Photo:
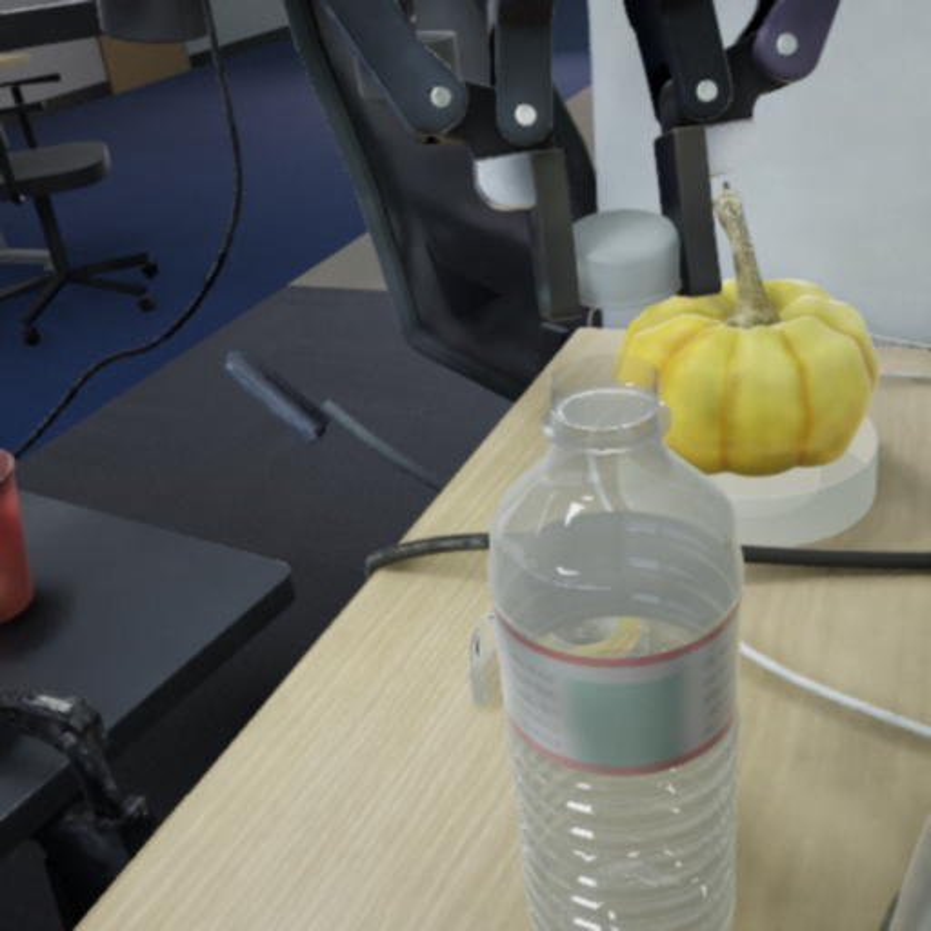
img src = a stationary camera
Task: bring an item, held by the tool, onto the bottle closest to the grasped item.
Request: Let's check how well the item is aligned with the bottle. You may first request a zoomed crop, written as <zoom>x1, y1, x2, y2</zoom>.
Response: <zoom>450, 200, 760, 510</zoom>
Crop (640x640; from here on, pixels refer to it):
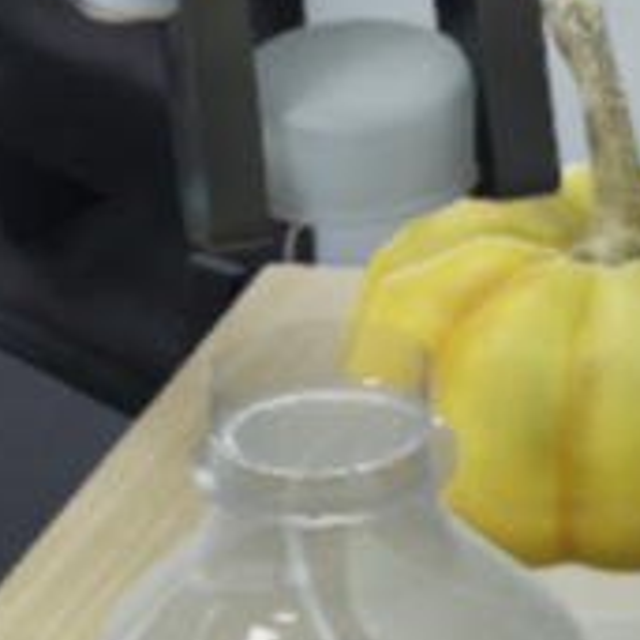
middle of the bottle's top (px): (320, 423)
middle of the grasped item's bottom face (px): (355, 165)
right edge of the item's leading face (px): (484, 158)
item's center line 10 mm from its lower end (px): (354, 86)
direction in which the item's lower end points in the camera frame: [0.11, 0.78, 0.61]
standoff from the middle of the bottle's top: 23 mm
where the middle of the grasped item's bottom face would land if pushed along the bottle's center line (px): (362, 348)
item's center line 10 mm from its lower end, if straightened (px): (352, 81)

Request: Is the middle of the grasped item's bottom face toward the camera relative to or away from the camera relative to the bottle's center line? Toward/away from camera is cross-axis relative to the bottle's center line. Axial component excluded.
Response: away

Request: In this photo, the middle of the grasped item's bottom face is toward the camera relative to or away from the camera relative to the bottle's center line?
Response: away

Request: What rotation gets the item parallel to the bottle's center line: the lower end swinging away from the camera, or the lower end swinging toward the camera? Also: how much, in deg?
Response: 9° toward

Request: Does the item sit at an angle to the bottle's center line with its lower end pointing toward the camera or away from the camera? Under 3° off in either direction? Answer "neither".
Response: away
